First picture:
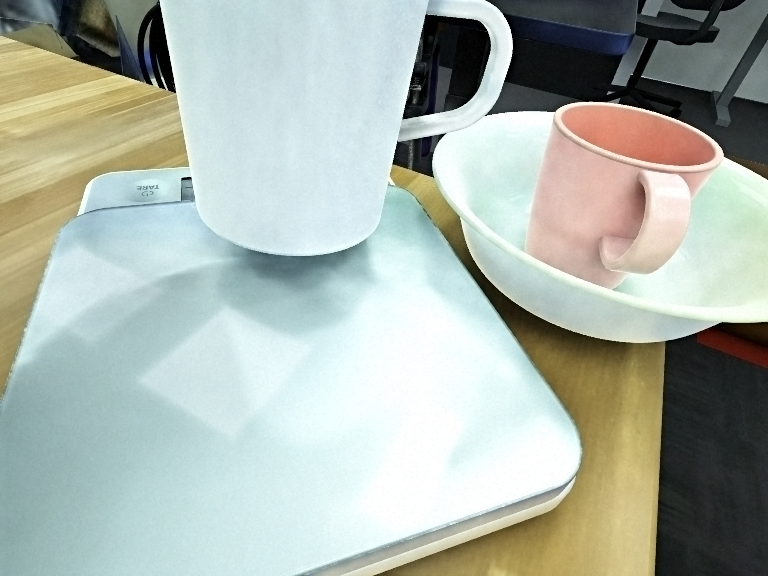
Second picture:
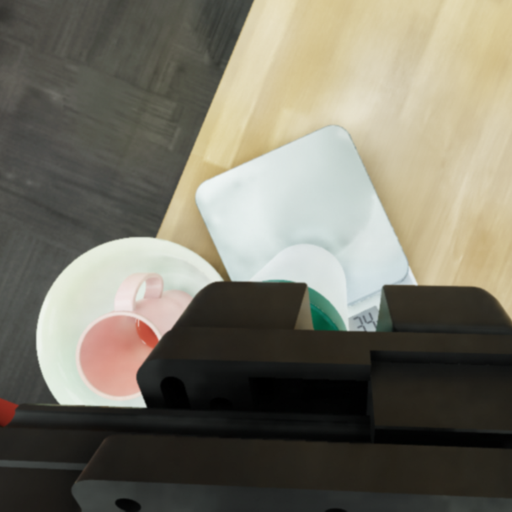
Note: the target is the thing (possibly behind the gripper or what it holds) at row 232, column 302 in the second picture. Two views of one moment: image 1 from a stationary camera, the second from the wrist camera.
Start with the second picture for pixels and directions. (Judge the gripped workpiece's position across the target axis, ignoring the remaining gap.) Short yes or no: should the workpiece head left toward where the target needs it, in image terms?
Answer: Yes
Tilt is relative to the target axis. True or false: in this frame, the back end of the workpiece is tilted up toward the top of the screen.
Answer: False
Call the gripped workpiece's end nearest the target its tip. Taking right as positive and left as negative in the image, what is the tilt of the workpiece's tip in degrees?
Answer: 4°
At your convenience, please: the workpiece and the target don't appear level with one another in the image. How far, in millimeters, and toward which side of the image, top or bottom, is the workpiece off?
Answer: Toward the bottom, 38 mm
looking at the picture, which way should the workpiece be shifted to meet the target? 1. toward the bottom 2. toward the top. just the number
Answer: 2
